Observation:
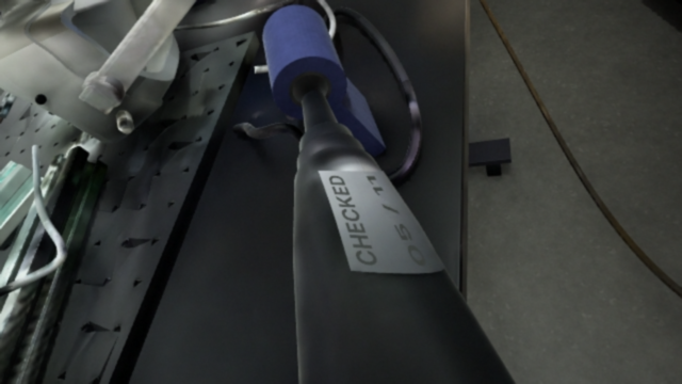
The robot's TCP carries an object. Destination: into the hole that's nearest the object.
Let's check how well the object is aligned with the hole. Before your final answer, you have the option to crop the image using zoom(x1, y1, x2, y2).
zoom(230, 30, 400, 200)
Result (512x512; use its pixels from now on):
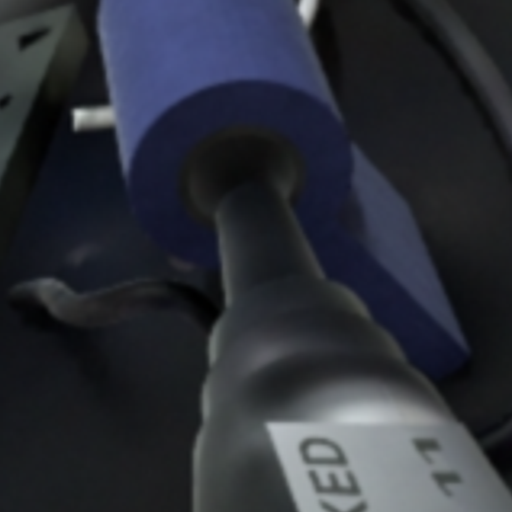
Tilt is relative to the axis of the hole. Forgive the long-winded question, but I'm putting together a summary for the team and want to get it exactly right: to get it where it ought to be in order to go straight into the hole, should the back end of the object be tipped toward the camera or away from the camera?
Away
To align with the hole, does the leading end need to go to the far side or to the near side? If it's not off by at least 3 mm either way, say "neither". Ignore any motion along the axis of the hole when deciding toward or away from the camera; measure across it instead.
far side
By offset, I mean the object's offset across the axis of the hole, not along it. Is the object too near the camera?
Yes
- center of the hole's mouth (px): (242, 181)
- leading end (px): (252, 214)
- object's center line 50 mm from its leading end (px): (328, 462)
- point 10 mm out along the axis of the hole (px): (253, 222)
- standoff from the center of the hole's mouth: 14.3 mm
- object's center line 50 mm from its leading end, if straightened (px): (329, 484)
